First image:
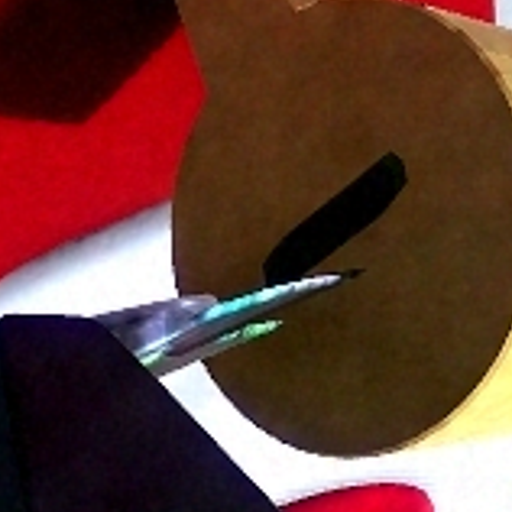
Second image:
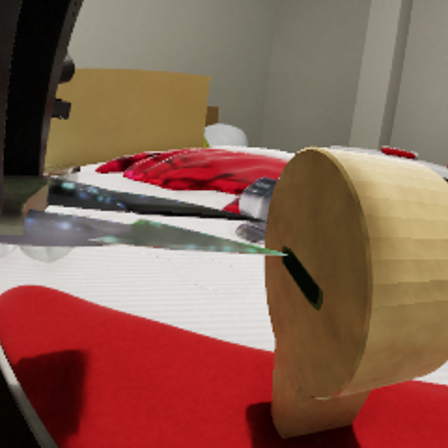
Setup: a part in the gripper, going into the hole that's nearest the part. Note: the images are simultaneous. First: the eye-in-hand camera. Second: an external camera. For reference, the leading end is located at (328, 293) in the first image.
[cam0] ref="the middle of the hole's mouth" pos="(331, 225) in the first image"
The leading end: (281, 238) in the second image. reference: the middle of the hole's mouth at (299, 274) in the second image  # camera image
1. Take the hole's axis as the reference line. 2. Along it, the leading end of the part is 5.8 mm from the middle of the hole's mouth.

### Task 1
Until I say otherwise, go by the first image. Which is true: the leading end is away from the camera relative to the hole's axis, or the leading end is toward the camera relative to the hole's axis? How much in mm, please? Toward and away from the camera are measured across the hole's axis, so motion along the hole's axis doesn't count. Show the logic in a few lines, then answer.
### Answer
The first image: leading end at (328, 293), hole at (331, 225)
The second image: leading end at (281, 238), hole at (299, 274)
Let g be the gap along the axis, d the offset away from the first image's camera, and s the offset downward in the first image
s ≈ 8.1 mm
In the first image it looks -0.2 mm out along the axis: 0.62 g + 0.78 d - 0.03 s = -0.2
In the second image it looks 3.3 mm out along the axis: 0.93 g - 0.16 d - 0.34 s = 3.3
Solving: g = 5.7 mm, d = -4.5 mm
So: Toward, 4.5 mm

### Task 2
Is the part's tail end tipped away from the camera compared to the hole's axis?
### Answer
No

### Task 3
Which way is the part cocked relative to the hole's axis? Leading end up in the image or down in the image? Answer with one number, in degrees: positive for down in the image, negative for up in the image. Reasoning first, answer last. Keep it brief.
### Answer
Leading end at (328, 293)
30 mm back along its center line: (164, 350)
If it were straight, that would be at (145, 291)
The difference has a component of 57.4 px down in the image
At about 9.88 px/mm, that's 57.4 / 9.88 = 5.8 mm
Its tail end leans asin(5.8 / 30) = 11° that way, so its leading end points up in the image
So: -11
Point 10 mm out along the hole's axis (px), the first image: (279, 222)
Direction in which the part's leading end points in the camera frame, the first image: [0.62, -0.17, 0.76]
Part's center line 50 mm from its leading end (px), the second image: (27, 206)
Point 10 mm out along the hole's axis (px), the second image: (256, 276)
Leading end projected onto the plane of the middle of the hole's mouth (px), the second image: (306, 238)
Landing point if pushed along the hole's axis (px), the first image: (358, 294)

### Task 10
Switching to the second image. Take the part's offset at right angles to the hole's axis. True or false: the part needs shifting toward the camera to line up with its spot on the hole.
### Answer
False

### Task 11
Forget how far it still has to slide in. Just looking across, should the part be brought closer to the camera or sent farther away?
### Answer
farther away
